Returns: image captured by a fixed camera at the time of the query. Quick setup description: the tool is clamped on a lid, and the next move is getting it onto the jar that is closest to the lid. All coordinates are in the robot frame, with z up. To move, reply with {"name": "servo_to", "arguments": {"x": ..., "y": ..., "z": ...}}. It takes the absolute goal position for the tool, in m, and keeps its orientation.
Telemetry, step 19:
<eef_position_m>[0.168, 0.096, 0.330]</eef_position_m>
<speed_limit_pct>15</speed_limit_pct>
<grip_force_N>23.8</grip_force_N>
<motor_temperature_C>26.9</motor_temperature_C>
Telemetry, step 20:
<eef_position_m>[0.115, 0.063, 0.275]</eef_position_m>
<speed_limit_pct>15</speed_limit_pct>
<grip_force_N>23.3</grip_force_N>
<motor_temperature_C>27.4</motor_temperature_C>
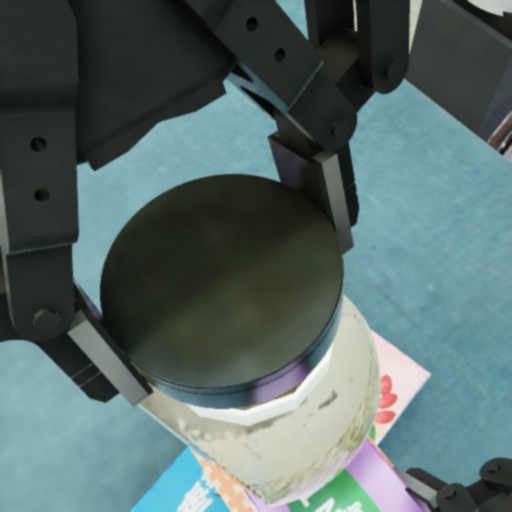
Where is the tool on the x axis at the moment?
0.115
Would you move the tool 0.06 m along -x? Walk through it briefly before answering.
Now at [0.115, 0.063, 0.275]
Move by [-0.060, 0.000, 0.000]
x: 0.115 - 0.060 = 0.055
y: 0.063 + 0.000 = 0.063
z: 0.275 + 0.000 = 0.275
Answer: {"name": "servo_to", "arguments": {"x": 0.055, "y": 0.063, "z": 0.275}}
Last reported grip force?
23.3 N
